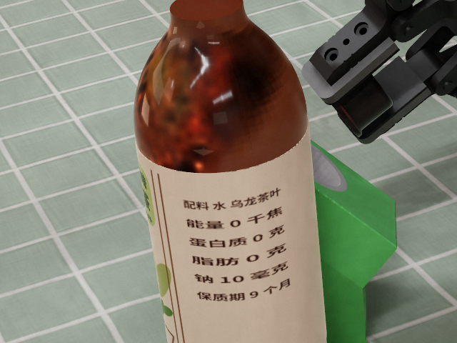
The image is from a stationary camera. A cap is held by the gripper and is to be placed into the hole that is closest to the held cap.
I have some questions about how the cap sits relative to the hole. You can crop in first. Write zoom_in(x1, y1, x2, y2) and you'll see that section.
zoom_in(200, 40, 380, 220)
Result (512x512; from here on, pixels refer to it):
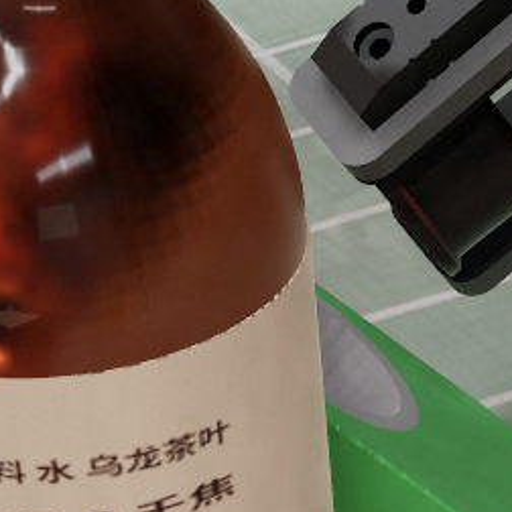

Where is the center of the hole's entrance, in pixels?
[307, 336]

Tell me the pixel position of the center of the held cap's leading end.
[381, 190]

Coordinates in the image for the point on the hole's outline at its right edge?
[399, 410]

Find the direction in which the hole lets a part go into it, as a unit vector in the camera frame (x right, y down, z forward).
[-0.58, 0.74, 0.33]

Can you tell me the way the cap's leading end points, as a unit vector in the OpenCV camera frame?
[-0.77, 0.62, 0.11]

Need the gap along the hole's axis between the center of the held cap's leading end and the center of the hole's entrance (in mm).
24.1 mm

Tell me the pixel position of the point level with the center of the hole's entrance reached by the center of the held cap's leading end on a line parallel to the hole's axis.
[285, 309]

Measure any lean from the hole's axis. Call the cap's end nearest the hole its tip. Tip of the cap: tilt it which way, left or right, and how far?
12° to the right

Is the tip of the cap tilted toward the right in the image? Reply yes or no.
no

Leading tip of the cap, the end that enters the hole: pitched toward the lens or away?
Toward the lens

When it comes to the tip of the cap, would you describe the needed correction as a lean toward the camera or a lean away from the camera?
Away
